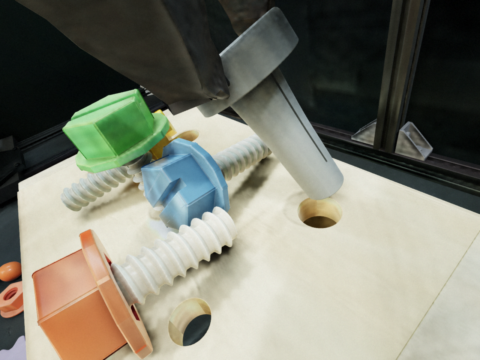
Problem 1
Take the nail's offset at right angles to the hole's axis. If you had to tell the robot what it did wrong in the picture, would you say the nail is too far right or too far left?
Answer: I'd say it's too far right.

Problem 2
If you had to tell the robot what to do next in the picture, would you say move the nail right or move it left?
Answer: I'd say move it left.

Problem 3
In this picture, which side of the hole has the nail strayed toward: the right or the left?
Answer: It has strayed toward the right.

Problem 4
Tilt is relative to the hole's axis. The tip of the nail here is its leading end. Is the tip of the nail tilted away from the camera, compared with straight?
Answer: No

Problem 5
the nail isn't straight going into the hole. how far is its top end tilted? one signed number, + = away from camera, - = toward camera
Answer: +1.5°

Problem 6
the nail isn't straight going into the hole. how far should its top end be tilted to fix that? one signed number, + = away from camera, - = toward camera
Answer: -1.5°

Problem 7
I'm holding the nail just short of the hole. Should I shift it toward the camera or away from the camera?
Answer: I should shift it toward the camera.

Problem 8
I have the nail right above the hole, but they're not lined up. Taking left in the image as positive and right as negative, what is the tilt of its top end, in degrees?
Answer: 26.9°
